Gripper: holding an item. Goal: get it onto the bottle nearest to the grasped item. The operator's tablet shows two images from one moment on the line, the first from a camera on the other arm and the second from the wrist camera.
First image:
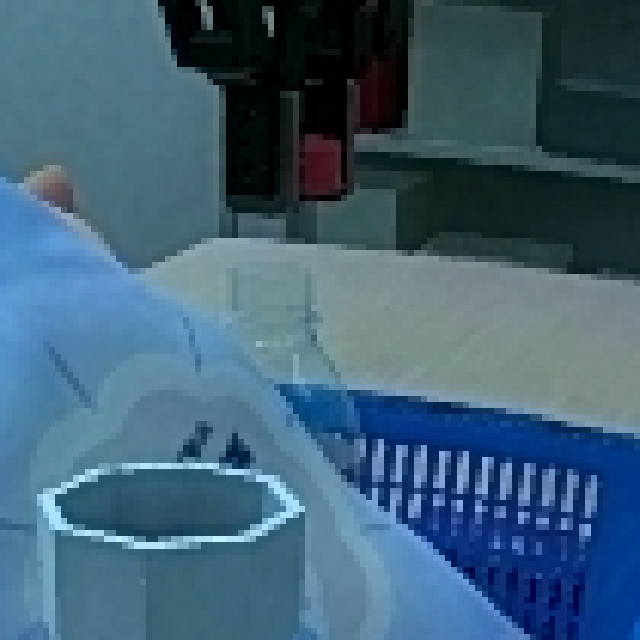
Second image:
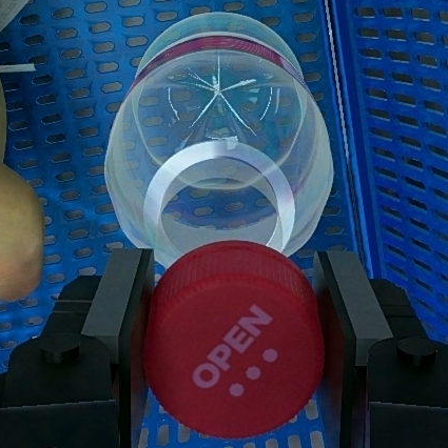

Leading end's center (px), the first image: (293, 188)
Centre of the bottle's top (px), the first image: (270, 315)
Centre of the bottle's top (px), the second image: (219, 214)
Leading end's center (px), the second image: (233, 320)
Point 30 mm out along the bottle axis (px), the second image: (219, 267)
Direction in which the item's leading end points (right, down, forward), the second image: [-0.03, -0.24, 0.97]
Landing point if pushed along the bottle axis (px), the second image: (230, 238)
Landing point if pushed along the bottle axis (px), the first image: (289, 316)
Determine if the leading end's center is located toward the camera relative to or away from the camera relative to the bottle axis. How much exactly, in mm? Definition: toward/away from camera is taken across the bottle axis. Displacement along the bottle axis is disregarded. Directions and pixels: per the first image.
Toward, 0.3 mm
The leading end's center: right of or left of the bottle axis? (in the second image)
Right
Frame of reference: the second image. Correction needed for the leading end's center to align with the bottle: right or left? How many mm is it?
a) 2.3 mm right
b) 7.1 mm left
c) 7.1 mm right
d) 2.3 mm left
d
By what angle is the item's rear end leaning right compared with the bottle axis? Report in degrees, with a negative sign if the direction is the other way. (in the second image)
-0.3
